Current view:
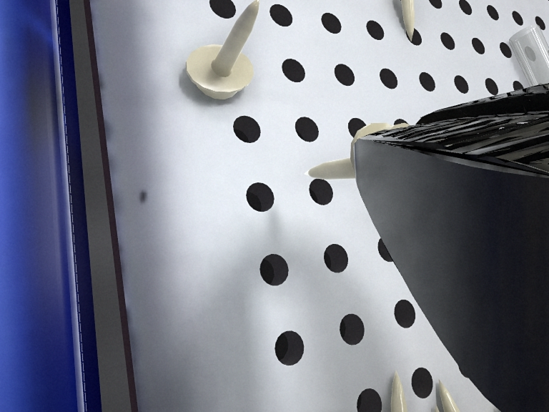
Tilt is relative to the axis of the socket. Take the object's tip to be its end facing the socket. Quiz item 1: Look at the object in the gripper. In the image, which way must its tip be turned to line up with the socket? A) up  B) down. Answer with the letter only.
B

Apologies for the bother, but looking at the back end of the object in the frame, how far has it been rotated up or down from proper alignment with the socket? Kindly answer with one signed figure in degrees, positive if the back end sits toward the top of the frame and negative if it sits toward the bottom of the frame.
-14°

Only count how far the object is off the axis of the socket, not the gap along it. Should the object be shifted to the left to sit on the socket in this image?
Yes

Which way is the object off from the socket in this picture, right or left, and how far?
Right, 6.9 mm

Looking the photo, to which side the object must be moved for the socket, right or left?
Left

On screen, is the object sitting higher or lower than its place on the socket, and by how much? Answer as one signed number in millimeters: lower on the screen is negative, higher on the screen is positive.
+3.4 mm

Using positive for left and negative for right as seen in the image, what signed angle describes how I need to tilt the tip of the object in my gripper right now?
-8°

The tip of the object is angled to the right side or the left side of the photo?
It is angled to the left side.
